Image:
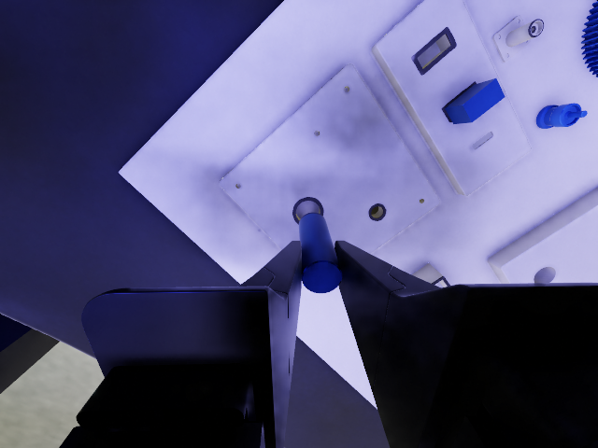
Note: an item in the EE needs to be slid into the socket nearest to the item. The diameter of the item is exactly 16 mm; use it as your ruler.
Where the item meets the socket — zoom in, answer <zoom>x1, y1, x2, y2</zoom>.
<zoom>250, 180, 370, 300</zoom>
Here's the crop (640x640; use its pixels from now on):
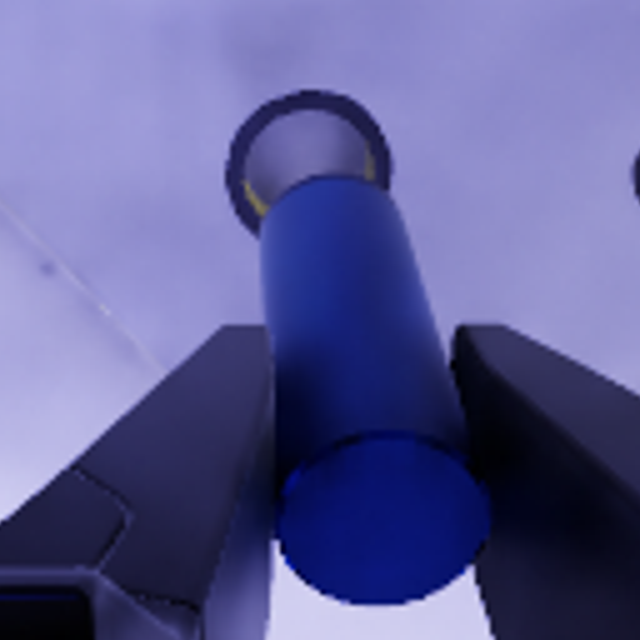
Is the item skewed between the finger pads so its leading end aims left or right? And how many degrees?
0°
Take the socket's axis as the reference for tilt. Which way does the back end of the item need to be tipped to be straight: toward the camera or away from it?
The back end needs to be tipped toward the camera.
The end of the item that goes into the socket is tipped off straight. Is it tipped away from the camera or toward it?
toward
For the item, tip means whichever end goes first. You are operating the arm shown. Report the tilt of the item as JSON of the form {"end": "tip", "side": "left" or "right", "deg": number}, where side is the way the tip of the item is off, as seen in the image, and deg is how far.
{"end": "tip", "side": "right", "deg": 3}
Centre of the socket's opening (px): (308, 173)
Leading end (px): (332, 239)
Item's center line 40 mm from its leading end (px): (369, 449)
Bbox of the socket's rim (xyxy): [243, 110, 373, 236]
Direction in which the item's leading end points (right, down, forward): [-0.02, -0.42, 0.91]
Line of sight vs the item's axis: 25°
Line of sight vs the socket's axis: 17°
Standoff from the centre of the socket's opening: 30.4 mm
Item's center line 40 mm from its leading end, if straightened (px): (380, 407)
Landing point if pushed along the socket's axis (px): (309, 161)
